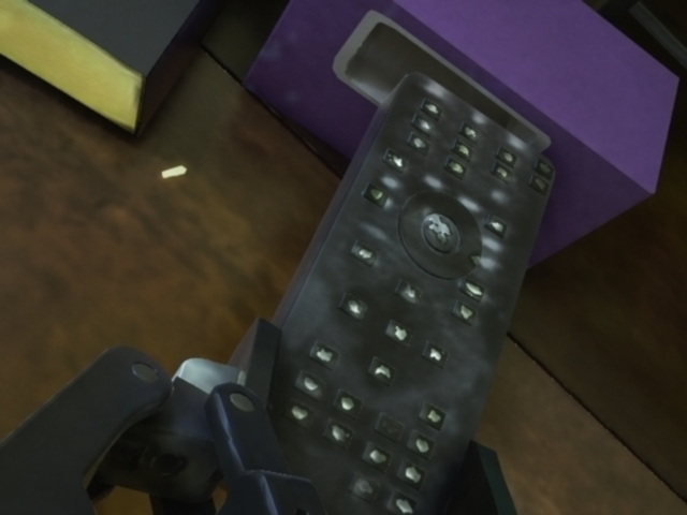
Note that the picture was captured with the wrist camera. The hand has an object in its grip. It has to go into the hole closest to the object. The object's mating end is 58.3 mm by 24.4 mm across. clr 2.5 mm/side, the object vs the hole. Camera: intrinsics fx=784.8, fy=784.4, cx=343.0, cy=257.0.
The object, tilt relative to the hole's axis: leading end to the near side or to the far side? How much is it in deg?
Near side, 3 degrees
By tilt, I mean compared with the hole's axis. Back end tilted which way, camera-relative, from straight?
Away from the camera.
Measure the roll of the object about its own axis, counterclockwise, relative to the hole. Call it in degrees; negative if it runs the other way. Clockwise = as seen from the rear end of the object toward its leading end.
+1
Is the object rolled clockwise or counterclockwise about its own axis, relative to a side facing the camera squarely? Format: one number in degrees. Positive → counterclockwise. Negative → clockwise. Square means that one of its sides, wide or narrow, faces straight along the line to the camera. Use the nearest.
-18
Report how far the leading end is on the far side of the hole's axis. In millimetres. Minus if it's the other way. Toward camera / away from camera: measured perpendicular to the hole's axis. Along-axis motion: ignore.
+3
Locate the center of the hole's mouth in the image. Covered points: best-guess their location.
(437, 104)
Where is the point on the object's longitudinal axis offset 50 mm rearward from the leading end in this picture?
(420, 250)
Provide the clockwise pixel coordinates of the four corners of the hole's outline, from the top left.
(380, 17), (541, 136), (487, 179), (339, 73)
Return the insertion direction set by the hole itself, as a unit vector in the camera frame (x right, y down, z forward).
[0.37, -0.74, 0.56]
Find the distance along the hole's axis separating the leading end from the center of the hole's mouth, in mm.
4 mm
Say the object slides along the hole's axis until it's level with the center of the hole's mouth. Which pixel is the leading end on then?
(471, 125)
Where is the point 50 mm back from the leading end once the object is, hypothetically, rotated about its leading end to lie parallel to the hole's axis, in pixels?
(420, 245)
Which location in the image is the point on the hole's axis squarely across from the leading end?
(434, 111)
